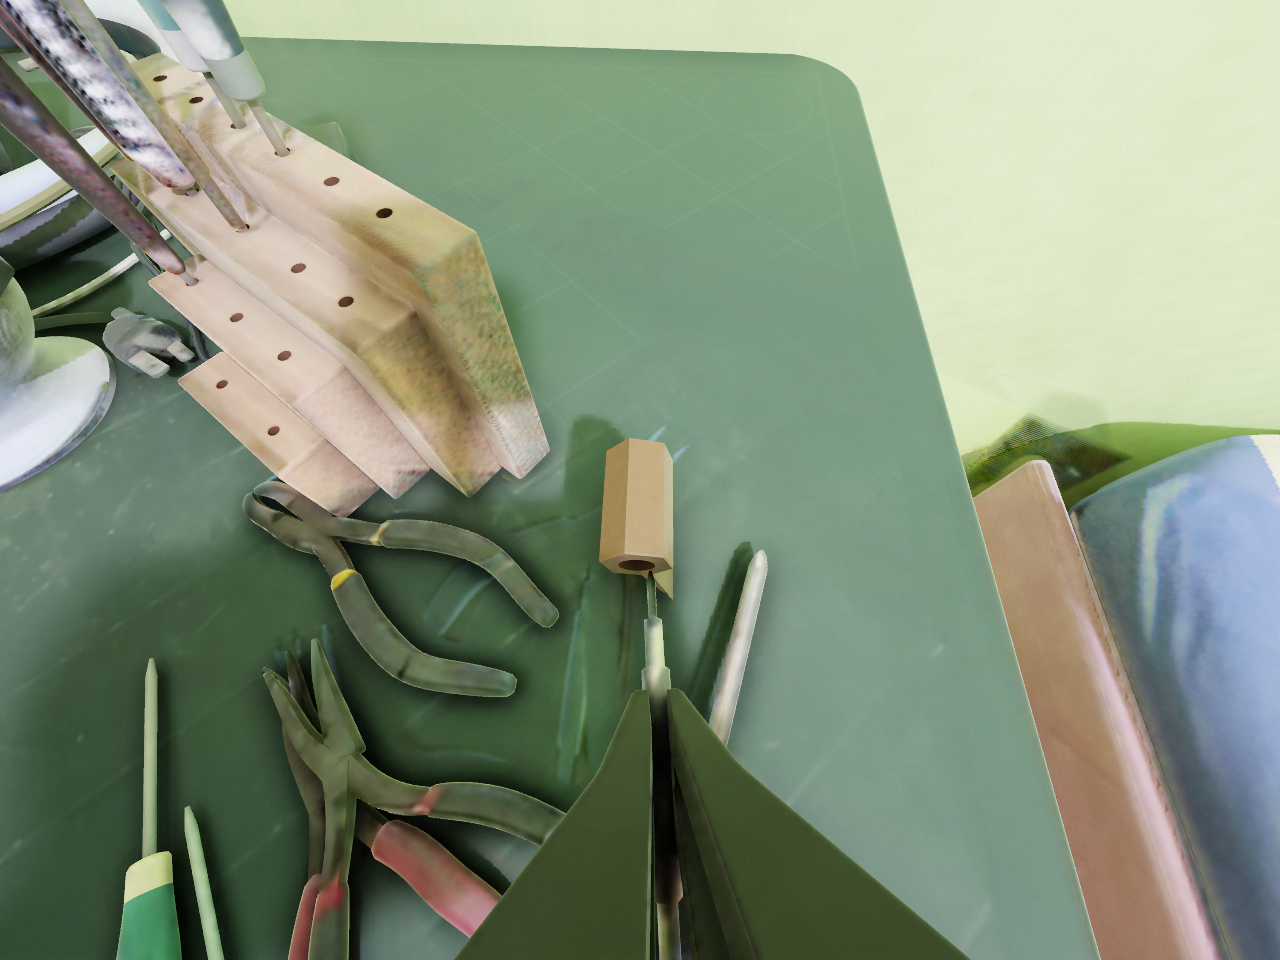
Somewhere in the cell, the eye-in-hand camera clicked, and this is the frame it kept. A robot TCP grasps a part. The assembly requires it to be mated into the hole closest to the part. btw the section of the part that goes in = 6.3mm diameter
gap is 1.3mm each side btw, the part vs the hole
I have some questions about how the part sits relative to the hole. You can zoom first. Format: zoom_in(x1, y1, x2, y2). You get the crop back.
zoom_in(560, 530, 720, 690)
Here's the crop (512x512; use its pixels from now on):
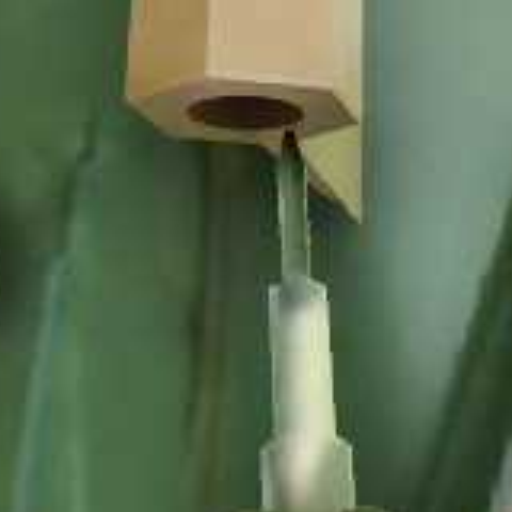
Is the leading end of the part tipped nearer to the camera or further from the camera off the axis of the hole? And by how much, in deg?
further, 2 degrees
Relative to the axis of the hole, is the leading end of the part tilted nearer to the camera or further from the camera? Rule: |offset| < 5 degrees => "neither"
neither
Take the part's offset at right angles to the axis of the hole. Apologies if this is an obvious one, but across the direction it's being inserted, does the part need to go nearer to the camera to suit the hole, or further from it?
nearer
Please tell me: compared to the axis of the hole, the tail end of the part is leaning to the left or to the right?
right
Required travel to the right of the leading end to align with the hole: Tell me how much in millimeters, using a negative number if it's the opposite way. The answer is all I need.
-3.4
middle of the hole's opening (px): (245, 113)
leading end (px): (289, 131)
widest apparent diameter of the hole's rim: 118 px
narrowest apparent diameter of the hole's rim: 35 px
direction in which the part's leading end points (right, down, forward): [-0.04, -0.88, 0.48]
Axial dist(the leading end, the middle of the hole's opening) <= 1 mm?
yes
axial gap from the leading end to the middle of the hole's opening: 0.4 mm
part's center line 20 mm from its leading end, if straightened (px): (284, 402)
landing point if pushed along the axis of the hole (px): (289, 126)
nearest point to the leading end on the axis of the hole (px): (245, 118)
